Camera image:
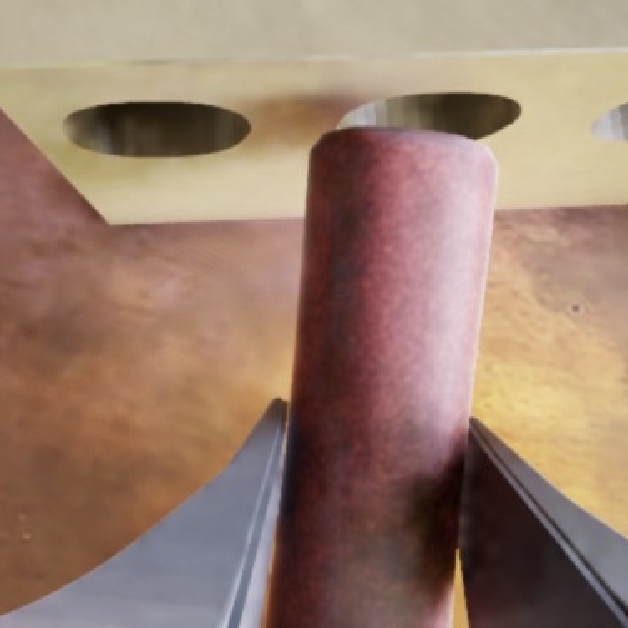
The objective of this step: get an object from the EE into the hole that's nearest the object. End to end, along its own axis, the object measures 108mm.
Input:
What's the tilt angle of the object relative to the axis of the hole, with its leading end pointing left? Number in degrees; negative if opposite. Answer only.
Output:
-10
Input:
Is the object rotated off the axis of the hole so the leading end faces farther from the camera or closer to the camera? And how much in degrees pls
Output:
closer, 12°
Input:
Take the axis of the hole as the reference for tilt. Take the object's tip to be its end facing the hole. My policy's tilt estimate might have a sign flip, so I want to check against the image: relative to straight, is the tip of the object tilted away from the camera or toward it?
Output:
The tip is tilted toward the camera.
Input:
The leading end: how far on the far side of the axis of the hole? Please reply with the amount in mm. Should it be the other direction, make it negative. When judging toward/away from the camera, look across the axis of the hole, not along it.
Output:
-13.2
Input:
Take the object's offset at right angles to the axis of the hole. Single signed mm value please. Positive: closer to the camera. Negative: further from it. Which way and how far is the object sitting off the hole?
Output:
13.2
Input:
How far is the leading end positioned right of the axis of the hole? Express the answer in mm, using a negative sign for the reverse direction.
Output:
-4.2
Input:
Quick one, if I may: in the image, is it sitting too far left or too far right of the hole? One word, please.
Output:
left
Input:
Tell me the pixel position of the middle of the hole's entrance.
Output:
[426, 123]
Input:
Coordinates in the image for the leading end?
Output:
[404, 134]
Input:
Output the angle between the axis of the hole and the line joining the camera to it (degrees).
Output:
71°
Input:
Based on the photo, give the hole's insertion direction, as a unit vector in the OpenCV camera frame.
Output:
[-0.05, -0.98, 0.20]
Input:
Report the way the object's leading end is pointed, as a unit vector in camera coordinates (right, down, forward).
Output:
[0.09, -1.00, -0.03]
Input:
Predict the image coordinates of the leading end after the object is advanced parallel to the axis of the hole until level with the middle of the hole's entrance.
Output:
[401, 102]
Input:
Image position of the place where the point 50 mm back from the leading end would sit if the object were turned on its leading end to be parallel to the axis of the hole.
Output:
[428, 428]
